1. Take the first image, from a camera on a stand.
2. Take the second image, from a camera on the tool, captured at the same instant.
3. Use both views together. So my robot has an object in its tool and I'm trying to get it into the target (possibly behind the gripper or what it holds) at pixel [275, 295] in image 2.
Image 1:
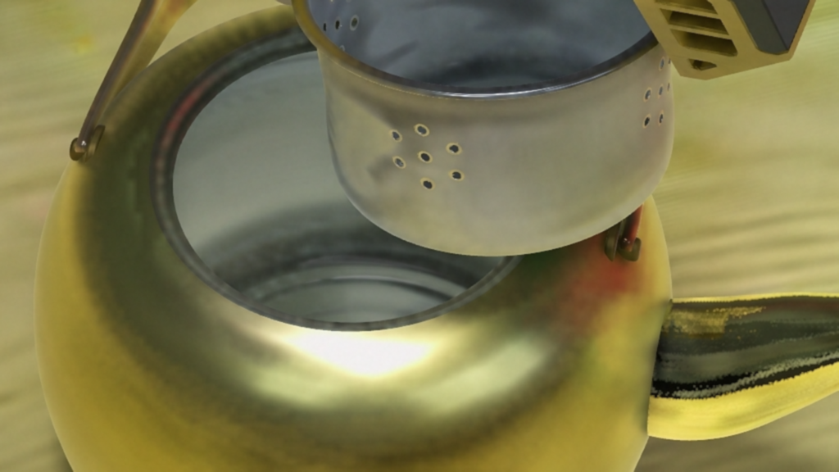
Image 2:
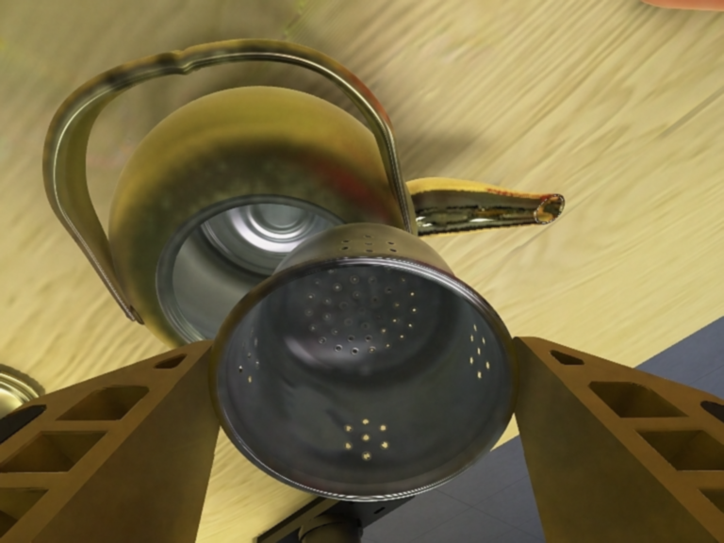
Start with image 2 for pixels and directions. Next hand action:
Tilt the object's tail end 8.6° right and 9.3° to the far side, pivoting on its leading end. Move the object 30.9 mm left. Then push it straight in.

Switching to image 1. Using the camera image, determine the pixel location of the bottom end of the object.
[503, 161]

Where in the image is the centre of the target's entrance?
[353, 171]

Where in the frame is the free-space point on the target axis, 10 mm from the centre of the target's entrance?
[353, 137]

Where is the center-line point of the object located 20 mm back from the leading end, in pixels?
[497, 76]

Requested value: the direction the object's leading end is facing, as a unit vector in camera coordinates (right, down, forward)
[0.07, 0.78, 0.62]

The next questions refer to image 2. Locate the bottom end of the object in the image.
[363, 309]

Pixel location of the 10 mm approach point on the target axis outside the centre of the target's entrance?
[274, 311]

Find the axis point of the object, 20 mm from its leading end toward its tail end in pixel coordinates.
[363, 343]

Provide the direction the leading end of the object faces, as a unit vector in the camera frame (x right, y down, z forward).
[-0.01, -0.40, 0.92]

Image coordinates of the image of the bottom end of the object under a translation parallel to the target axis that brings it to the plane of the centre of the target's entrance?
[356, 284]

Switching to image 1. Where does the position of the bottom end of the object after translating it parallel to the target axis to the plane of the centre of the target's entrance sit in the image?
[501, 214]
